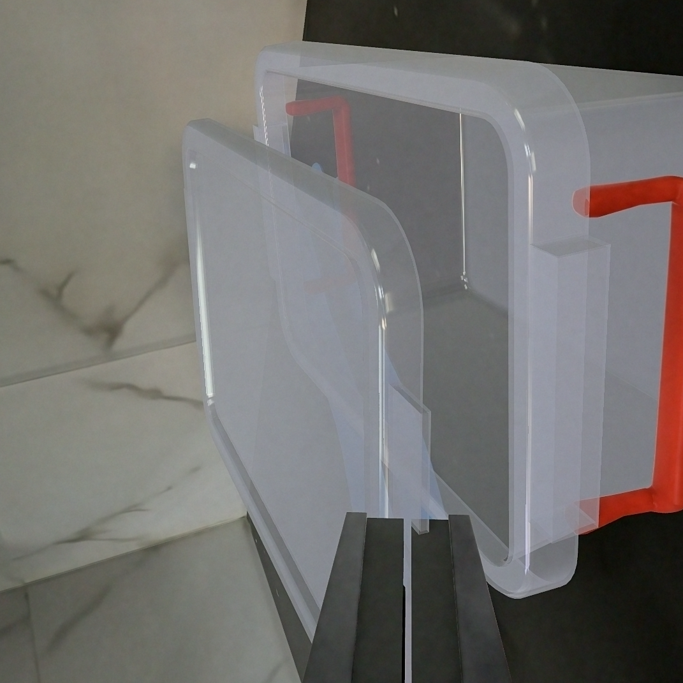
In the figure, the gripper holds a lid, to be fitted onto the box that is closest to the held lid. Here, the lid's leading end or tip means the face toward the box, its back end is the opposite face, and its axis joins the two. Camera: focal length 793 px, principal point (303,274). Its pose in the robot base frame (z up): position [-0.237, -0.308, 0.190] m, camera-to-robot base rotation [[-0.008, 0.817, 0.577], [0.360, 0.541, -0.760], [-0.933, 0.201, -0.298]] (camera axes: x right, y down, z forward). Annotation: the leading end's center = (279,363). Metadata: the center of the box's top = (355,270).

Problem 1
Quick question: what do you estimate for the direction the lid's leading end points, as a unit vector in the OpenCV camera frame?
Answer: [0.94, -0.14, 0.30]

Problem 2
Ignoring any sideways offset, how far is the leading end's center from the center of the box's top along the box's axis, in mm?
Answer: 31.1 mm

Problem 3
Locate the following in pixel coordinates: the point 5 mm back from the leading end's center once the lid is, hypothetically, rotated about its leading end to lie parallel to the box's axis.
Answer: (265,366)

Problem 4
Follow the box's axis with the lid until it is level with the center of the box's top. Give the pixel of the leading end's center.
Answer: (364,342)

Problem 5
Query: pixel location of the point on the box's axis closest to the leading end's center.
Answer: (268,289)

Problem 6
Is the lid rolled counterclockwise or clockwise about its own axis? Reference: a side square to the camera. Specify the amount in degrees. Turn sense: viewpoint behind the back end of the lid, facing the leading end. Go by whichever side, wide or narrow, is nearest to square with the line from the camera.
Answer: Clockwise, 26°

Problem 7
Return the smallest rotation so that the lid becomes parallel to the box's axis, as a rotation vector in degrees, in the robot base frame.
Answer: [-2, 3, 0]

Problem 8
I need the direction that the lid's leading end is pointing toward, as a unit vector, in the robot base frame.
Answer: [0.06, 0.03, -1.00]

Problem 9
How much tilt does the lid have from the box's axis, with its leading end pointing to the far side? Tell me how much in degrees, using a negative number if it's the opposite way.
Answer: 1

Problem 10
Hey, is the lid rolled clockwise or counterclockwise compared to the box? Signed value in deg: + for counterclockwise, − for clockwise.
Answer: 1

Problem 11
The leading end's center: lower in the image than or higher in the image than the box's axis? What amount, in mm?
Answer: Lower, 24.7 mm

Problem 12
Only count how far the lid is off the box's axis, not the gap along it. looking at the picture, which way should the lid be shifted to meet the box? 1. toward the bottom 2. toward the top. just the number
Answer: 2

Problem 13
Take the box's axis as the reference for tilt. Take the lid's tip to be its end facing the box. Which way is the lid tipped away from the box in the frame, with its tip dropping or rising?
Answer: dropping

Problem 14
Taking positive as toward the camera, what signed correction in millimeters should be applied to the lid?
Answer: +6.8 mm

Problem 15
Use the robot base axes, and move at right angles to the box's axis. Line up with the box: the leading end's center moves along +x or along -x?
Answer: -x

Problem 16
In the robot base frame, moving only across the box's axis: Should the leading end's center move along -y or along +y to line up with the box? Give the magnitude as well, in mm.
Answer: -y, 10.8 mm
